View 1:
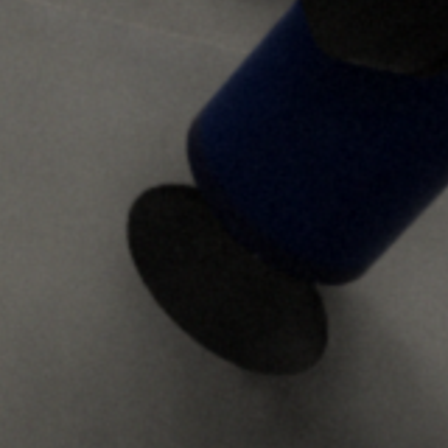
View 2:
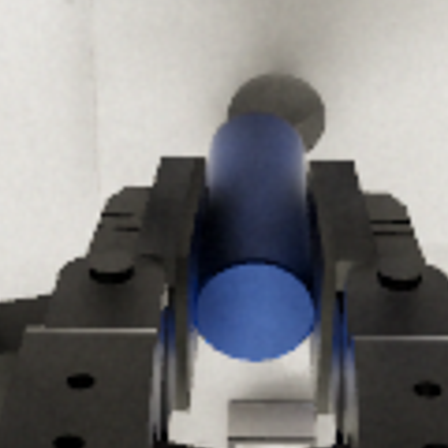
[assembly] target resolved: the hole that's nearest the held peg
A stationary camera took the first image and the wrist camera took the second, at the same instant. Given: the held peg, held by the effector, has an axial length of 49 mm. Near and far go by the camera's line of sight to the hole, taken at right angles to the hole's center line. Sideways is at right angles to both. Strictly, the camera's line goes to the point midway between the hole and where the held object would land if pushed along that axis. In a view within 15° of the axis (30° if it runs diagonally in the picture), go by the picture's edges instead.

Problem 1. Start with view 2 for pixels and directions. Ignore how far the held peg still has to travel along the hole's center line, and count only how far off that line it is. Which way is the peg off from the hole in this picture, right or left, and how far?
Left, 3.3 mm

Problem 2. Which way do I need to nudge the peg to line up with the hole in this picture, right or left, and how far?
Right, 3.3 mm

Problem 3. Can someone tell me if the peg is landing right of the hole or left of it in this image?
It's landing left of it.

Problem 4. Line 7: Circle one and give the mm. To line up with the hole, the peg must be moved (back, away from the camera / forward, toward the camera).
Forward, toward the camera, 4.5 mm

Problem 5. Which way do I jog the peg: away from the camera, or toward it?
toward
